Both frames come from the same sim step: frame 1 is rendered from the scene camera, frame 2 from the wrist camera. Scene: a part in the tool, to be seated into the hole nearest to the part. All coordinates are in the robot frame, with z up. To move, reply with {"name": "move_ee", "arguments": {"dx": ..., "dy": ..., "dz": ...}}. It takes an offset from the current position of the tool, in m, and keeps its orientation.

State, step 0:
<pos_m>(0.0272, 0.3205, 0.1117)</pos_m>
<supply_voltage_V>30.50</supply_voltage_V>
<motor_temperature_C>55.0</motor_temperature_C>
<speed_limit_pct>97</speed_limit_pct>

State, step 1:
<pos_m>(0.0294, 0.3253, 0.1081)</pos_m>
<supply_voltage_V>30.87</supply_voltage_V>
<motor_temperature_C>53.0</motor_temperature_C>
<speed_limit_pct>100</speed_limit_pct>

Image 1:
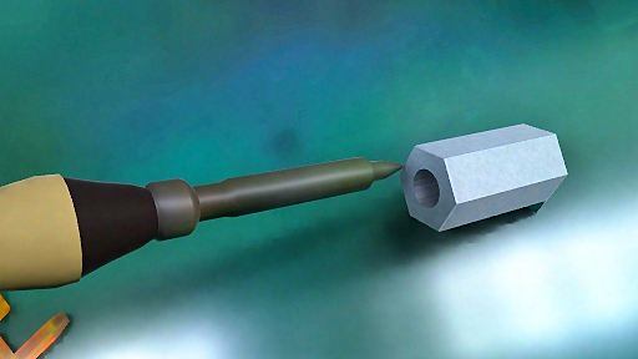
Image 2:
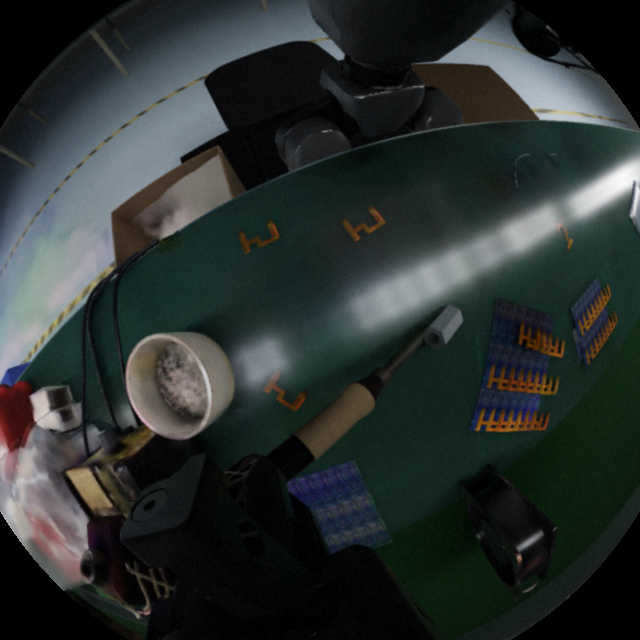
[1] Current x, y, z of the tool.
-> (0.0294, 0.3253, 0.1081)
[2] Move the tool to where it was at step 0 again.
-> {"name": "move_ee", "arguments": {"dx": -0.0022, "dy": -0.0048, "dz": 0.0036}}
